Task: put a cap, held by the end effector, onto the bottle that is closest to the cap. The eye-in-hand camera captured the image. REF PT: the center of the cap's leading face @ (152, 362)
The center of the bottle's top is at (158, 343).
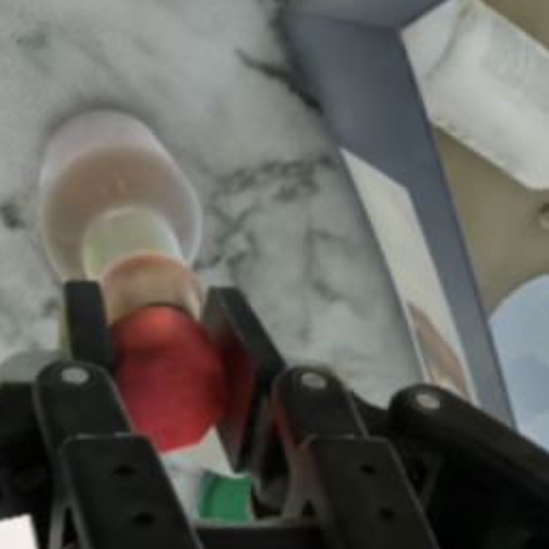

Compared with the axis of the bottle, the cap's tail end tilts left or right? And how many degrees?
0°

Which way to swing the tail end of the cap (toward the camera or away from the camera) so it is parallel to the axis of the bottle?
toward

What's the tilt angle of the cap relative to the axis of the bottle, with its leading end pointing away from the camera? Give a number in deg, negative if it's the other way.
-5

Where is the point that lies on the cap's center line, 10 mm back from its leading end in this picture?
(160, 388)

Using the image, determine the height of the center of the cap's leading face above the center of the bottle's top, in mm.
7.7 mm

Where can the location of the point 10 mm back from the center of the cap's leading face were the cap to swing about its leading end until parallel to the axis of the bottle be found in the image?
(158, 384)

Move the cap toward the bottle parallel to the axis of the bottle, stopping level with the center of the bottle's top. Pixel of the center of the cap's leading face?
(148, 346)
